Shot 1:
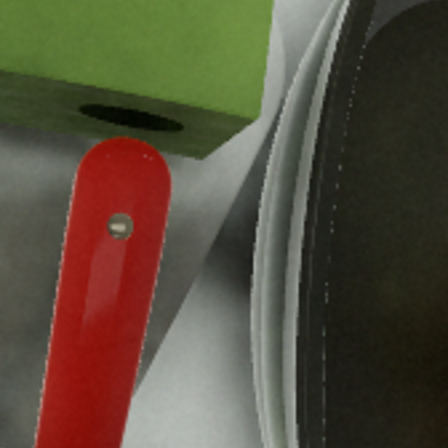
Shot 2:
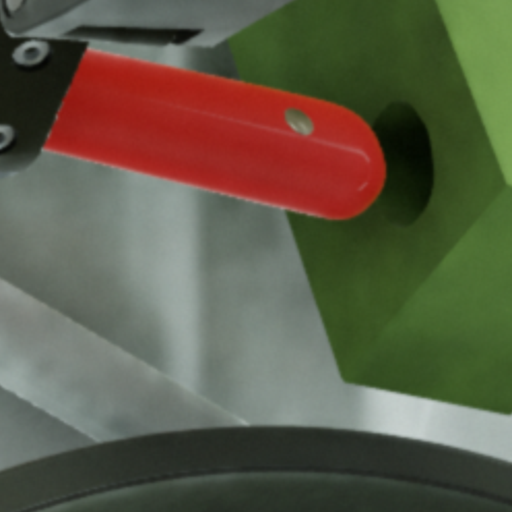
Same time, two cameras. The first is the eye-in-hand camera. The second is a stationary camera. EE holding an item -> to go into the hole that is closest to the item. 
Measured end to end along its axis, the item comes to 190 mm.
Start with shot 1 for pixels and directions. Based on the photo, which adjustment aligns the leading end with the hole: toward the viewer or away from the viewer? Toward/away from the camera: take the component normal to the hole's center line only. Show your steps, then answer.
Shot 1: leading end at [131, 138], hole at [131, 118]
Shot 2: leading end at [375, 171], hole at [400, 163]
Let g be the gap along the axis, d the offset away from shot 1's camera, and s the offset to the right in shot 1
s ≈ 0.6 mm
In shot 1 it looks 3.6 mm out along the axis: 0.97 g + 0.24 d = 3.6
In shot 2 it looks 1.8 mm across the axis (down is positive): 0.81 d + 0.58 s = 1.8
Solving: g = 3.3 mm, d = 1.8 mm
=> toward
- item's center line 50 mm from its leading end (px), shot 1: [83, 412]
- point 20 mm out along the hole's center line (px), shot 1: [112, 228]
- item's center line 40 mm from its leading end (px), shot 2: [130, 113]
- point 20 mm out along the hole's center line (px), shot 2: [280, 134]
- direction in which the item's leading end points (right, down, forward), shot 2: [0.84, 0.17, 0.51]
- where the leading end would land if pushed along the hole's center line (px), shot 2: [394, 175]
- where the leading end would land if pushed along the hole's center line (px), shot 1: [134, 121]
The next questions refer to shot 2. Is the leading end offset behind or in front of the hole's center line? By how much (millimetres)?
behind, 0.6 mm
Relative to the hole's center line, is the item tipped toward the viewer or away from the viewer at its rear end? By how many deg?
0°
